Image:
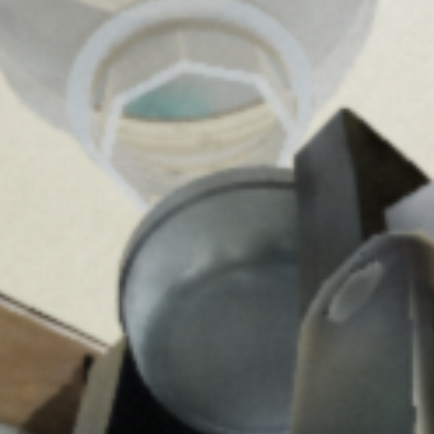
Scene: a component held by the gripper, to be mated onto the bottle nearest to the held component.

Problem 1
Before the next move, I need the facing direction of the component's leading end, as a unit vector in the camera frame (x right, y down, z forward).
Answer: [-0.11, -0.51, 0.85]
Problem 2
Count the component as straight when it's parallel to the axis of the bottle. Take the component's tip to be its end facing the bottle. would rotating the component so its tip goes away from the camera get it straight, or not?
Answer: no
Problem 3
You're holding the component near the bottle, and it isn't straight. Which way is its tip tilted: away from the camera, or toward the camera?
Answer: away
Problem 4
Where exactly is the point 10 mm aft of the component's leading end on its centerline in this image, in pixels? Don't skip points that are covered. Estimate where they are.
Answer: [266, 342]
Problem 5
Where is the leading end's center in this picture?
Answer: [257, 286]
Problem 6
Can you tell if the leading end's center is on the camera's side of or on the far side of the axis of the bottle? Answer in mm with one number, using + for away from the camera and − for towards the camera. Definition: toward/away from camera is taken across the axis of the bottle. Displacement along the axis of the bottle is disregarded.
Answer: 3.8
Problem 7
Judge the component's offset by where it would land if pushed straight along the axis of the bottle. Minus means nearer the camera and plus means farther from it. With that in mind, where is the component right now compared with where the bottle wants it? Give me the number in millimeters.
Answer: +3.8 mm
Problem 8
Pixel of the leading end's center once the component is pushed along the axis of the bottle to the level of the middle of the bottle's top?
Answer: [237, 167]
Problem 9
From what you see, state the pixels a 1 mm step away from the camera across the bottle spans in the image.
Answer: 6.7
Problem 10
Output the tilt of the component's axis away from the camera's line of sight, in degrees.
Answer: 34
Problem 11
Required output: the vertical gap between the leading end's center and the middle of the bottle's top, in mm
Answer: 21.1
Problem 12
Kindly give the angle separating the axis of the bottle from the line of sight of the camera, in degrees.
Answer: 37
